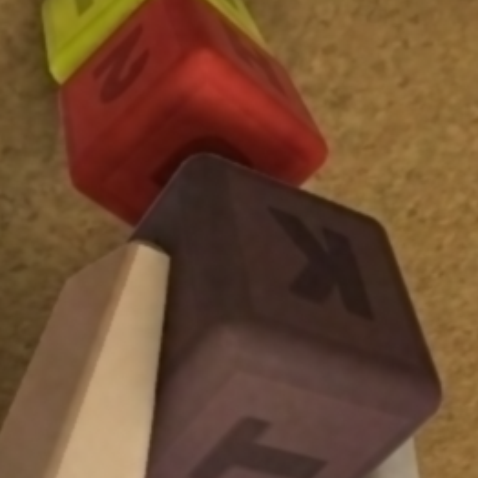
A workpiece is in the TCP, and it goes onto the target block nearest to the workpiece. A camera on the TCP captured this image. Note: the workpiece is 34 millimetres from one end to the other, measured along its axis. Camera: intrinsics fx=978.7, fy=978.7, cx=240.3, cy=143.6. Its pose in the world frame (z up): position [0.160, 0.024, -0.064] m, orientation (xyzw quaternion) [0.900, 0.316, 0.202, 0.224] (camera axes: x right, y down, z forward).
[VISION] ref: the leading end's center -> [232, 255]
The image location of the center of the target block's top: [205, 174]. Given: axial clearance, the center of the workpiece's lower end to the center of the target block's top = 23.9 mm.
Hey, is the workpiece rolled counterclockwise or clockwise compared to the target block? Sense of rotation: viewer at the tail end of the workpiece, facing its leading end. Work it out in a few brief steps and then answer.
Across its leading end, its midline runs from [135, 221] to [320, 286]
Matched to the target block, that would run from [153, 202] to [302, 302]
So it's rolled about 15° counterclockwise
=> Counterclockwise
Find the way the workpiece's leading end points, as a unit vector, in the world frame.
[-0.01, 0.14, -0.99]
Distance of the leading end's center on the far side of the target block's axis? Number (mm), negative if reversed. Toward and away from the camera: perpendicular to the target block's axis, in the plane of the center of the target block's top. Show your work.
Leading end at [232, 255], target block at [205, 174]
Gap along the axis ≈ 23.9 mm
Pushed straight on, it lands at [202, 167]
Its miss has a component of 7.5 px toward the camera
Scale that way ≈ 4.78 px/mm
Offset = 7.5 / 4.78 = 1.6 mm
=> -1.6
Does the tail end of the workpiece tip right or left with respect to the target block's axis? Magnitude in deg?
6° left
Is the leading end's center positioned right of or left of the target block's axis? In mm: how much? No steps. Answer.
0.3 mm left
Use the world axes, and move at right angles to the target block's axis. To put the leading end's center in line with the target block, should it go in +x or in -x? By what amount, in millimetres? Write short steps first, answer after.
Move right ≈ 0.3 mm, along [0.55, 0.84, 0.00]
Move away from the camera ≈ 1.6 mm, along [0.84, -0.55, 0.00]
x: 0.3 × 0.55 + 1.6 × 0.84 = 1.5 mm
=> 1.5 mm +x
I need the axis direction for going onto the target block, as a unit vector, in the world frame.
[0.00, 0.00, -1.00]
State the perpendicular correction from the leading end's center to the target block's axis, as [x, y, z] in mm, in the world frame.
[1.5, -0.6, 0.0]
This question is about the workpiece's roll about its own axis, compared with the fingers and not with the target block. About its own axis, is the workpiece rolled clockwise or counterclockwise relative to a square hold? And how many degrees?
6° counterclockwise
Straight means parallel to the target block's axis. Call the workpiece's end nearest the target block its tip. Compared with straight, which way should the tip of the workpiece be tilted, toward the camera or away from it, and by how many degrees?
Away from the camera, 5°
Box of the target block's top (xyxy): [70, 55, 333, 277]
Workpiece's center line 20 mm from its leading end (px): [252, 362]
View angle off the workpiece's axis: 46°
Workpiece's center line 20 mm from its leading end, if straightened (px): [264, 349]
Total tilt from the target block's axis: 8°
